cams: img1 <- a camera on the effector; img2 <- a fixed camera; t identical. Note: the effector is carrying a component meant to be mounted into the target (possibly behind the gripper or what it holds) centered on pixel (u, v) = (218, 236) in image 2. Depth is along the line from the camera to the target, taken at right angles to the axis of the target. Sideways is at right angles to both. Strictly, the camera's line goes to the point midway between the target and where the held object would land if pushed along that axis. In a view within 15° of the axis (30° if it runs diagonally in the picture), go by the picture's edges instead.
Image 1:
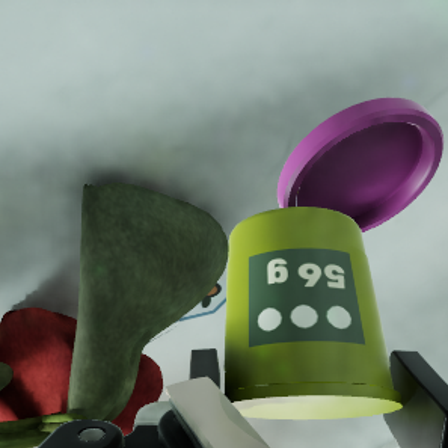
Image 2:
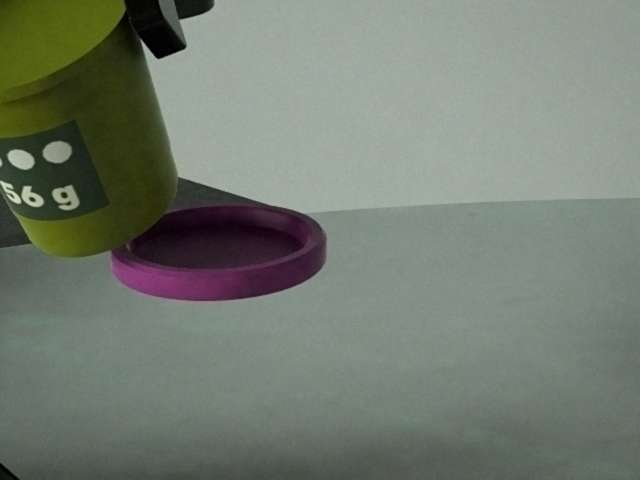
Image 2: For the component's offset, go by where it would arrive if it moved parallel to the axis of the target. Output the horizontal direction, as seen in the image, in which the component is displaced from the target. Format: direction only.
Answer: left
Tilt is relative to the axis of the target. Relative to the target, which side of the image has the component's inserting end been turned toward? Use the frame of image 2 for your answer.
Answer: Right
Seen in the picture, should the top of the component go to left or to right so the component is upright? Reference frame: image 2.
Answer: right
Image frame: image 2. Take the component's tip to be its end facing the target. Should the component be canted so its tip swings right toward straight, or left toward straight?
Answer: Left
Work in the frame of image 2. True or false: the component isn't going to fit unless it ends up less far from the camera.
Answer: False
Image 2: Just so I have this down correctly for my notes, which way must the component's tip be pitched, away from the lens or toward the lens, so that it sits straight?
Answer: Toward
